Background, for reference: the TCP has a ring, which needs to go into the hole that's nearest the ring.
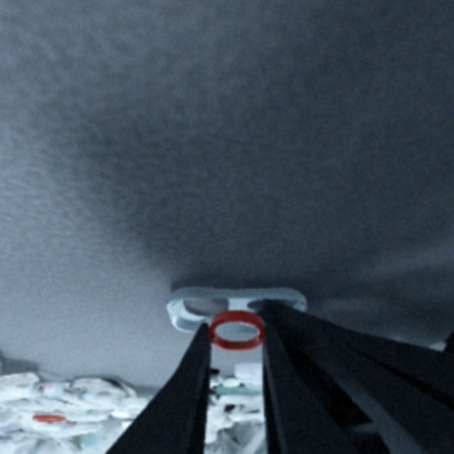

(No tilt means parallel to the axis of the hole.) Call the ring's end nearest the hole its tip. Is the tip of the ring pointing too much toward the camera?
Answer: No
